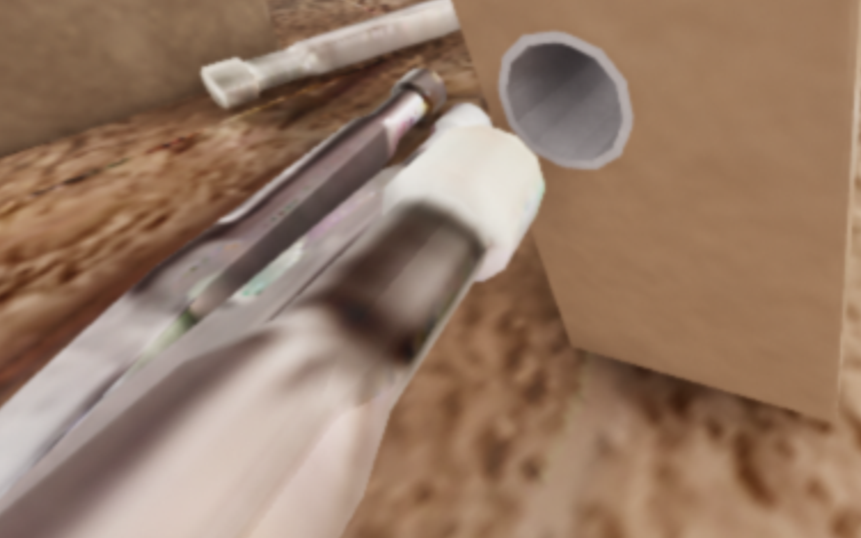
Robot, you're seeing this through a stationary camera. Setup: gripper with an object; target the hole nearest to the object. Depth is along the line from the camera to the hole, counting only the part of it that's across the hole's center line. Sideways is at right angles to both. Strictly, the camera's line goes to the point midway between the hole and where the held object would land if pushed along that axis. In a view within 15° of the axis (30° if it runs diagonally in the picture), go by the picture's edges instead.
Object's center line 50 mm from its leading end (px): (245, 471)
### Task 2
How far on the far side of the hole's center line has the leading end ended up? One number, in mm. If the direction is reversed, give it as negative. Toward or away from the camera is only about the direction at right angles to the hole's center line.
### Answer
11
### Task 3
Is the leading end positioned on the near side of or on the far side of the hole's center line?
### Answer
Far side
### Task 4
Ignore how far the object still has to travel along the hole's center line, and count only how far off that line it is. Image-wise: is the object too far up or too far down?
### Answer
Too far down
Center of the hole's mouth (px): (561, 105)
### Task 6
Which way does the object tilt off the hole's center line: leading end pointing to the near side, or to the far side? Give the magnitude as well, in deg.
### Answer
Far side, 13°
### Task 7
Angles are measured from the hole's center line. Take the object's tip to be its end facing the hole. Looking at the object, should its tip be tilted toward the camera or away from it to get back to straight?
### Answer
toward
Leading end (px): (491, 173)
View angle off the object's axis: 39°
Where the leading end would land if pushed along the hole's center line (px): (530, 138)
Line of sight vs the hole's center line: 40°
